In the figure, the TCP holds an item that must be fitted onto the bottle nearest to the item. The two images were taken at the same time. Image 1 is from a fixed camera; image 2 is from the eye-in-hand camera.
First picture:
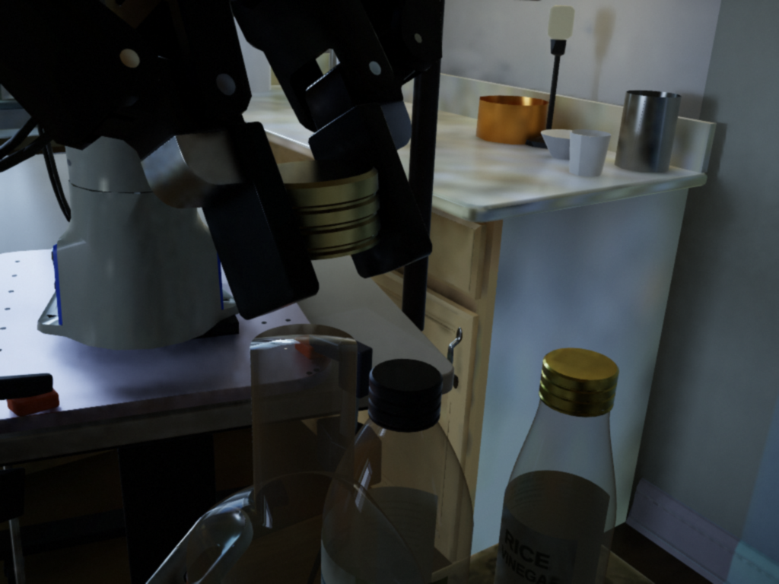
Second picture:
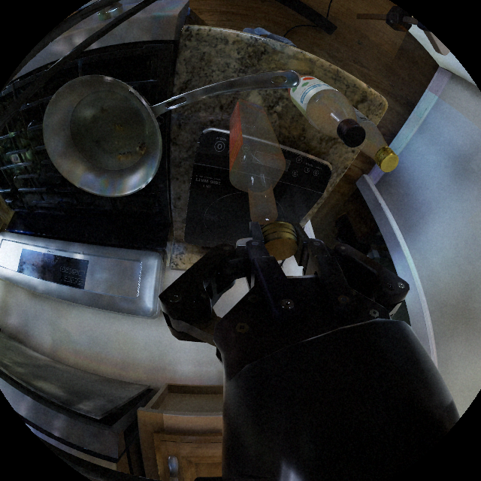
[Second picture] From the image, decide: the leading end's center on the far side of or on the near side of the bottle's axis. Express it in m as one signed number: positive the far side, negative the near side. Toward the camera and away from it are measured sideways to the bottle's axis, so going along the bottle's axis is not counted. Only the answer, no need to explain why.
-0.0027
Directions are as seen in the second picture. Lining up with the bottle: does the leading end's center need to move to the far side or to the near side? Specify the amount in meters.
0.0027 m to the far side
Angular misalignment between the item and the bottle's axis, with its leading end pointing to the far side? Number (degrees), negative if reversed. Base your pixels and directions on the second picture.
6
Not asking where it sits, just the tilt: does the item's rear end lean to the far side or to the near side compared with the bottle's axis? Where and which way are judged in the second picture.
near side
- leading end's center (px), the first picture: [314, 242]
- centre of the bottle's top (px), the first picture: [303, 345]
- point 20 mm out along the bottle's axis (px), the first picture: [304, 264]
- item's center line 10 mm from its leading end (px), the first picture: [311, 199]
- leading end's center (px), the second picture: [276, 233]
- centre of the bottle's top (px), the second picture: [264, 216]
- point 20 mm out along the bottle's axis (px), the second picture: [266, 234]
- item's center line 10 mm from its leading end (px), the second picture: [278, 243]
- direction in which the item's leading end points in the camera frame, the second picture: [-0.01, -0.79, 0.62]
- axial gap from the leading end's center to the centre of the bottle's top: 0.0226 m
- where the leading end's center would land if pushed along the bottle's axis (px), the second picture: [272, 212]
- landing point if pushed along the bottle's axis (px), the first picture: [313, 331]
